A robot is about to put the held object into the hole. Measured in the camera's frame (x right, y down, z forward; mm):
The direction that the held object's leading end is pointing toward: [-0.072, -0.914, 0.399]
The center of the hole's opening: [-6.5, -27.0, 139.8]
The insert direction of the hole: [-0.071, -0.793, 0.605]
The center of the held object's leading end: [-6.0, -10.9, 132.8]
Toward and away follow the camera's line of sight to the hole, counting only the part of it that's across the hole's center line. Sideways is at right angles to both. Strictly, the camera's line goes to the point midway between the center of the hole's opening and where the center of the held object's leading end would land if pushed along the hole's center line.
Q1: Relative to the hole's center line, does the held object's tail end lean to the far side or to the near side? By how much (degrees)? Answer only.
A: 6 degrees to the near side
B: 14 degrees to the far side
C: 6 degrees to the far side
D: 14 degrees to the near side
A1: B
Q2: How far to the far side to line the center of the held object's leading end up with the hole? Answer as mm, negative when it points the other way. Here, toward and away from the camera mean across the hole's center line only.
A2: -4.2
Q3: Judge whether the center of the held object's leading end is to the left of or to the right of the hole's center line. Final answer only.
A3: Left
